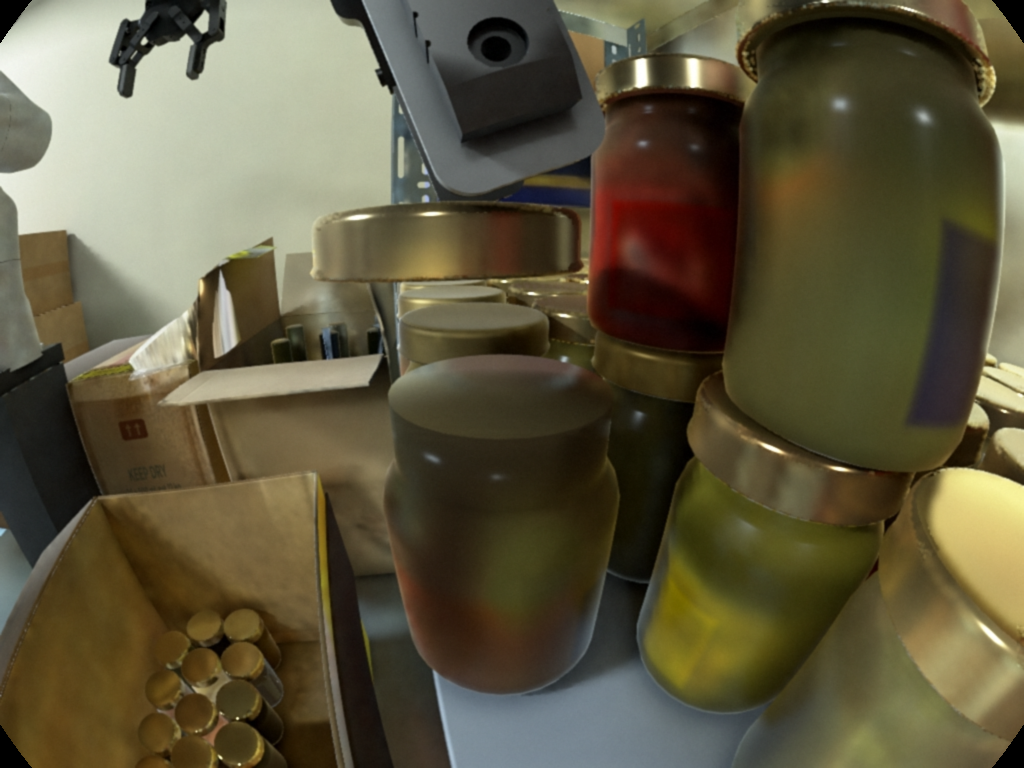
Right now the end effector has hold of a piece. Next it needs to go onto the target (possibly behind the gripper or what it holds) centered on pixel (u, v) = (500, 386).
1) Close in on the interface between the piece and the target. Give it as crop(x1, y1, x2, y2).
crop(250, 0, 810, 560)
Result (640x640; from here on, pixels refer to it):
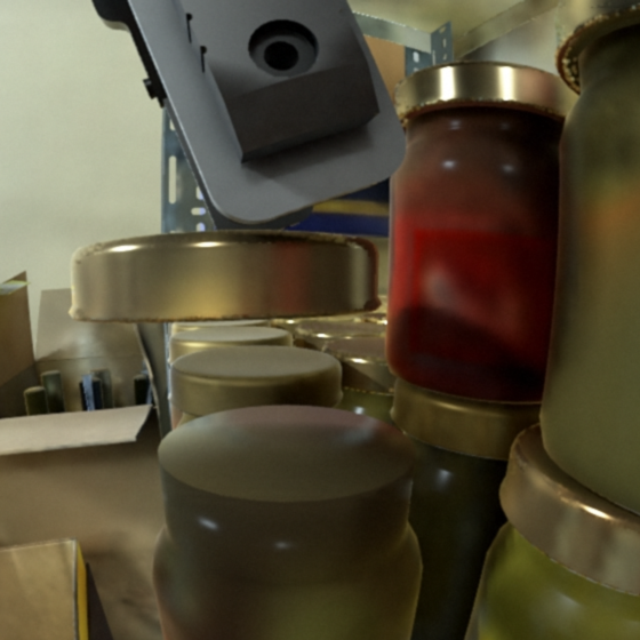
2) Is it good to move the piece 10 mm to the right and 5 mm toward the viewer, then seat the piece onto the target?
Yes. It's already straight, so go ahead.
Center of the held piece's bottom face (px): (225, 305)
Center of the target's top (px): (286, 441)
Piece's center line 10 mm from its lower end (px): (224, 245)
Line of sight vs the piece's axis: 86°
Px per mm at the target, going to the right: 5.9
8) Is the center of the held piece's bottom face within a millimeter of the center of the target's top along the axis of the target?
No
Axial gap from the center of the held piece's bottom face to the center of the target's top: 22 mm
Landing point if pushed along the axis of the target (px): (228, 432)
